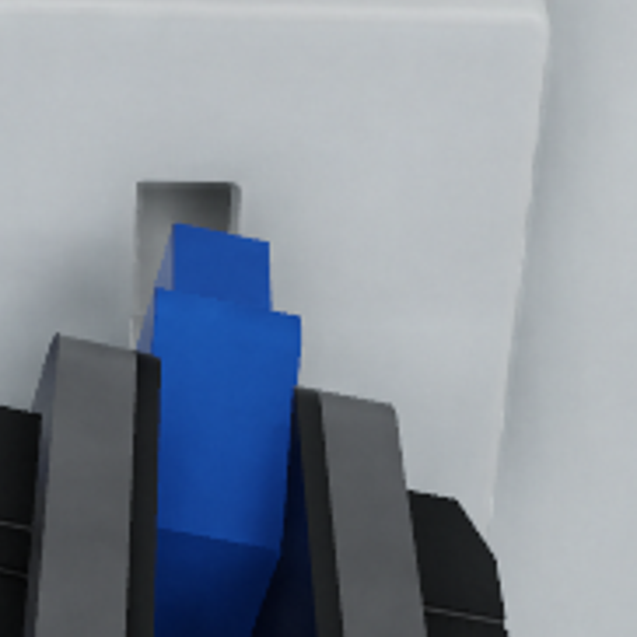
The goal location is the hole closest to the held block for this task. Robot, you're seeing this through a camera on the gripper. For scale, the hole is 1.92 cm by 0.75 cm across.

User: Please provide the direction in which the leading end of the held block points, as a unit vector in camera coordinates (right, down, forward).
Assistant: [0.02, -0.54, 0.84]
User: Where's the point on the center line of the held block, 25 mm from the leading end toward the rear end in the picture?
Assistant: (189, 586)
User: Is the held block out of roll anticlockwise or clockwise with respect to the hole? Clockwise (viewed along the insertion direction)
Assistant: Clockwise
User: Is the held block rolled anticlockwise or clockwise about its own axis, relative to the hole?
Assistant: Clockwise
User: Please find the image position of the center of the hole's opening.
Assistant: (184, 291)
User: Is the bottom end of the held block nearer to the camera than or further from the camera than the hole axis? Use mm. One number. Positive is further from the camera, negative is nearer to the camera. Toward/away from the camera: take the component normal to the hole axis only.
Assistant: -5
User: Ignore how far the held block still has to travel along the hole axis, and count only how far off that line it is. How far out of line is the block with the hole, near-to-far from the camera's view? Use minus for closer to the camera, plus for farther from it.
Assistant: -5 mm
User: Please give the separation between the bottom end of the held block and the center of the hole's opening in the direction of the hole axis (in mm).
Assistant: 12 mm
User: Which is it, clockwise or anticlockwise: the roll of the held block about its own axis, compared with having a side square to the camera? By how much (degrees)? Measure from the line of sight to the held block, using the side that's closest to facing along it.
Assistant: Clockwise, 14.1 degrees
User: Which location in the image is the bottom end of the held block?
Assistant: (188, 336)
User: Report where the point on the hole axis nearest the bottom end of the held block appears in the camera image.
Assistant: (187, 392)
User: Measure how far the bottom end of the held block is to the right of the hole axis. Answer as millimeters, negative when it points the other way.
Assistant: 0
